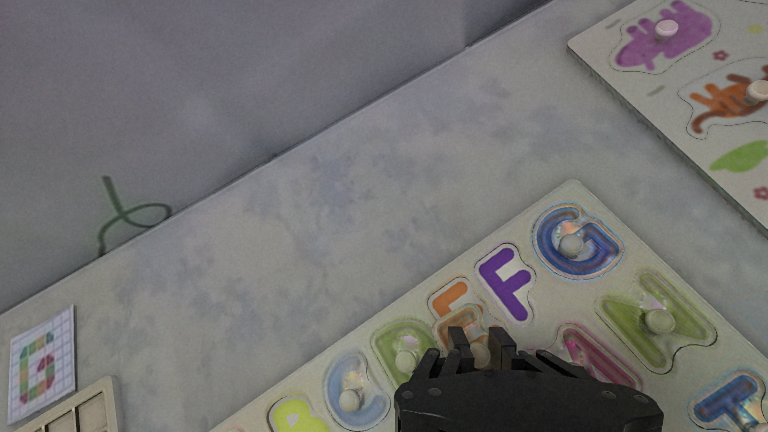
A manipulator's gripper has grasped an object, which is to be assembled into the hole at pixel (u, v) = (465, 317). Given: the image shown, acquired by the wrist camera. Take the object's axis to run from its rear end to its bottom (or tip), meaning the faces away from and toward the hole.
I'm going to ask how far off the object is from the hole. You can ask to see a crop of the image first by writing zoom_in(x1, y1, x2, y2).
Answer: zoom_in(330, 192, 570, 432)
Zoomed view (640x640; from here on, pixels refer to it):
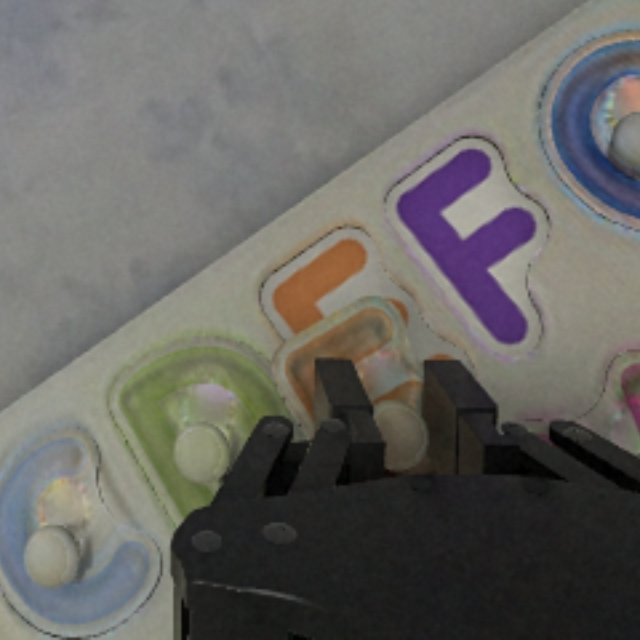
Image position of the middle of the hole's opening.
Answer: [362, 333]
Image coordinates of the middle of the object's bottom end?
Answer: [383, 420]
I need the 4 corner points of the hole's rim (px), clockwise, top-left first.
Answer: [246, 291], [351, 210], [490, 381], [374, 469]
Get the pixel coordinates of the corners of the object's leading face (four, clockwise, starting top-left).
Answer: [258, 359], [377, 284], [515, 485], [390, 574]
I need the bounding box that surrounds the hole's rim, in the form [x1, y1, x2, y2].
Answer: [246, 210, 490, 469]
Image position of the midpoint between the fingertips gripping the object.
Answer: [386, 403]
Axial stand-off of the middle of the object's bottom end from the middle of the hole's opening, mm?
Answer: Can't tell exactly when looking along the axis: roughly 4 to 27 mm. A look from the side would settle it.
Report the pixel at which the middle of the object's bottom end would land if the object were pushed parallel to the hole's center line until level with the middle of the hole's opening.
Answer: [386, 419]
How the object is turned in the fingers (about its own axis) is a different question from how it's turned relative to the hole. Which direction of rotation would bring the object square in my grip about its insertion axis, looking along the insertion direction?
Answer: Clockwise
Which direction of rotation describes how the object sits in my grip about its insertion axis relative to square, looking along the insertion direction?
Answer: Counterclockwise
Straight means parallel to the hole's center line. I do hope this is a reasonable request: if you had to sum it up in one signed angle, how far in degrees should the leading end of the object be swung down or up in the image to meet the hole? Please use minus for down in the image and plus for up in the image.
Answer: +4°
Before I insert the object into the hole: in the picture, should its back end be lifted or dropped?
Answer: Dropped
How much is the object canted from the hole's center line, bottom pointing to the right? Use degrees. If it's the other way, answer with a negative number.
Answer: -15
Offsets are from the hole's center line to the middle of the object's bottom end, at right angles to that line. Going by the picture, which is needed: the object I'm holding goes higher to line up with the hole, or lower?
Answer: higher
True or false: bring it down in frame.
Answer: False
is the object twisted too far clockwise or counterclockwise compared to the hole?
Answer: clockwise
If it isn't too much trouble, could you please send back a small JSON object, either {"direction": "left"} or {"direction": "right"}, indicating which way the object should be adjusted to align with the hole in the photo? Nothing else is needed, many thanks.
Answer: {"direction": "left"}
